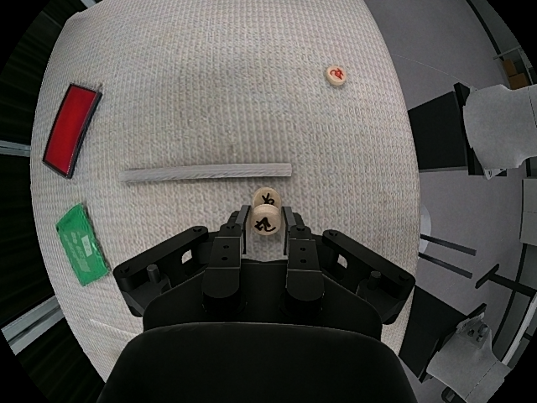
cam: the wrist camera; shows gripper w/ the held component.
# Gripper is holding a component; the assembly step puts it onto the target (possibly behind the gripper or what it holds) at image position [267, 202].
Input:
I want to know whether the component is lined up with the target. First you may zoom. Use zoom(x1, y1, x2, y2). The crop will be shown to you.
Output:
zoom(220, 160, 320, 260)
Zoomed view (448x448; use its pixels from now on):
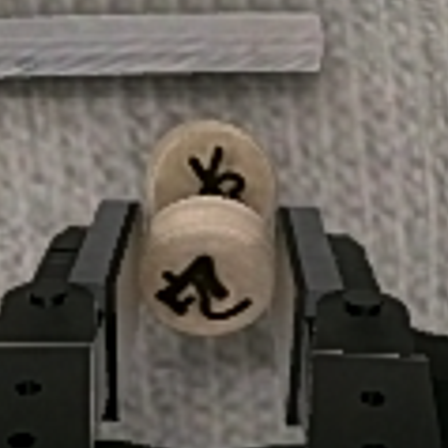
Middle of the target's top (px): (214, 189)
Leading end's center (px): (207, 248)
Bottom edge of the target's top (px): (214, 251)
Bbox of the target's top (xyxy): [151, 128, 274, 250]
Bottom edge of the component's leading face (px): (208, 299)
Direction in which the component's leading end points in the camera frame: [0.00, -0.53, 0.85]
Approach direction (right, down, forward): [-0.08, -0.07, 0.99]
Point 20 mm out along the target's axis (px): (223, 198)
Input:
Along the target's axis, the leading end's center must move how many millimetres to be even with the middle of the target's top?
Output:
Can't tell exactly from nearly end-on: roughly 1 to 19 mm. A look from the side would help.
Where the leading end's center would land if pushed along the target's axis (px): (204, 241)
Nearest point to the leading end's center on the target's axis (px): (217, 193)
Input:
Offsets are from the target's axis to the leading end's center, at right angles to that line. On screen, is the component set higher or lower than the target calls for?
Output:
lower
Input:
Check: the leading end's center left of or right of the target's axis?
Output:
Left
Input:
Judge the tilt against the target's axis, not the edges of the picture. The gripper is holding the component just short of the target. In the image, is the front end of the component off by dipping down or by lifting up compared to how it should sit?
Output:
up
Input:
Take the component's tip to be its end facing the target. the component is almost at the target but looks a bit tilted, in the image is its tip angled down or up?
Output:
its tip is angled up.
